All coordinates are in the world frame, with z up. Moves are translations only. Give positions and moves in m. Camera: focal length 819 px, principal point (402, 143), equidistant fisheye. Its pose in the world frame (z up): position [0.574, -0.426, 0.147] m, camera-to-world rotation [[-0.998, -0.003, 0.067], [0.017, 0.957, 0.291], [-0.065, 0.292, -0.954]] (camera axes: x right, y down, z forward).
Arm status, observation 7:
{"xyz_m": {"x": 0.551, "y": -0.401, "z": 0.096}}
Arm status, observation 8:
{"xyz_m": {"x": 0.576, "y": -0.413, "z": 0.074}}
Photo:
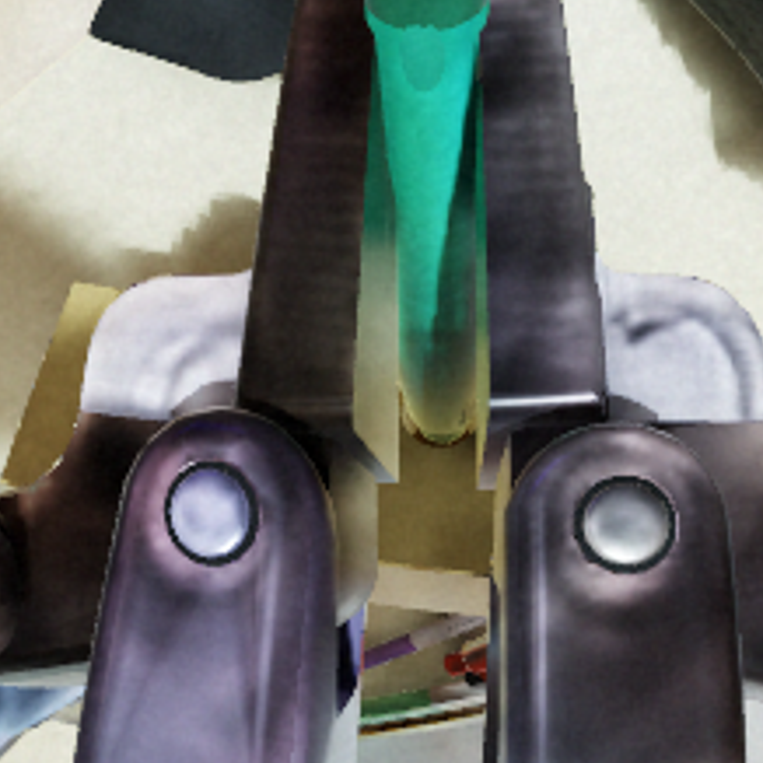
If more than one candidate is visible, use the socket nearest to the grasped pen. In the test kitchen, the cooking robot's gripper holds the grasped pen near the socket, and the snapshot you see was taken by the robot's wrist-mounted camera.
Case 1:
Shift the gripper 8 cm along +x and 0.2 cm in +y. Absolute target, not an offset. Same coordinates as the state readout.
{"x": 0.656, "y": -0.411, "z": 0.074}
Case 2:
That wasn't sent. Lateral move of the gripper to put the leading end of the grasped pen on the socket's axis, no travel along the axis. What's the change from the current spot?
{"x": 0.000, "y": -0.002, "z": -0.003}
